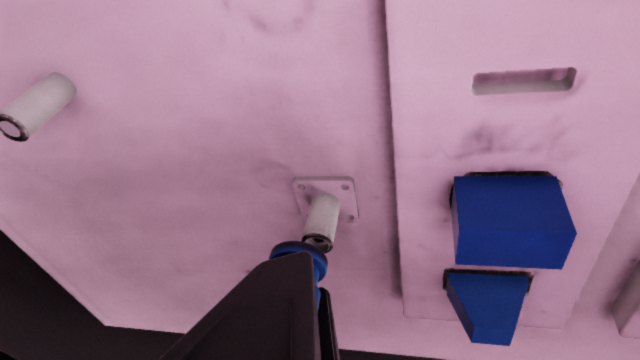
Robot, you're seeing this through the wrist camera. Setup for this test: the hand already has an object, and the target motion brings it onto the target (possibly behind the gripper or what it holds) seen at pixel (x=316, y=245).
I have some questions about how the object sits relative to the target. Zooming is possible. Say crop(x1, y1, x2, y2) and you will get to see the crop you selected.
crop(260, 190, 360, 290)
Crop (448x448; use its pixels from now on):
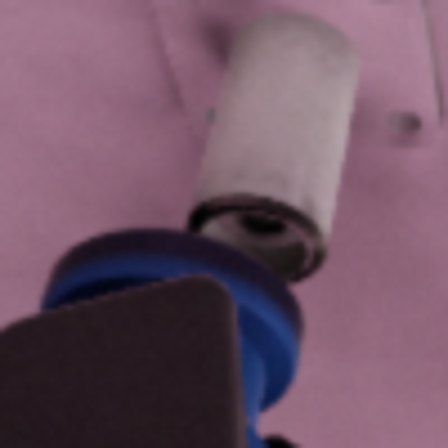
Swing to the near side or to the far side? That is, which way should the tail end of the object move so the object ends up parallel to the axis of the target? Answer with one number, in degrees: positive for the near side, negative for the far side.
-1
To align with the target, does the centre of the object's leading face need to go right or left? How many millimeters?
Right, 3.5 mm
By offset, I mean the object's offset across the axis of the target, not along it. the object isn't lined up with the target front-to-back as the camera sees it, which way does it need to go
back, away from the camera
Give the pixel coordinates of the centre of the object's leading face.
(176, 304)
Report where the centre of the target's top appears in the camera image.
(254, 247)
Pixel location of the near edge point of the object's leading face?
(192, 226)
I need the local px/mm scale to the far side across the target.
10.1
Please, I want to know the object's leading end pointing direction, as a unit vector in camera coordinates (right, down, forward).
[0.14, -0.68, 0.72]
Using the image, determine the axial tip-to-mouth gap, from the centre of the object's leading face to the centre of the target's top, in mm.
6.4 mm
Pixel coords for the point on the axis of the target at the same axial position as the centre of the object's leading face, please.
(233, 339)
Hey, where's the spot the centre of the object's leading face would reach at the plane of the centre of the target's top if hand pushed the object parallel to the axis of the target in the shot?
(199, 212)
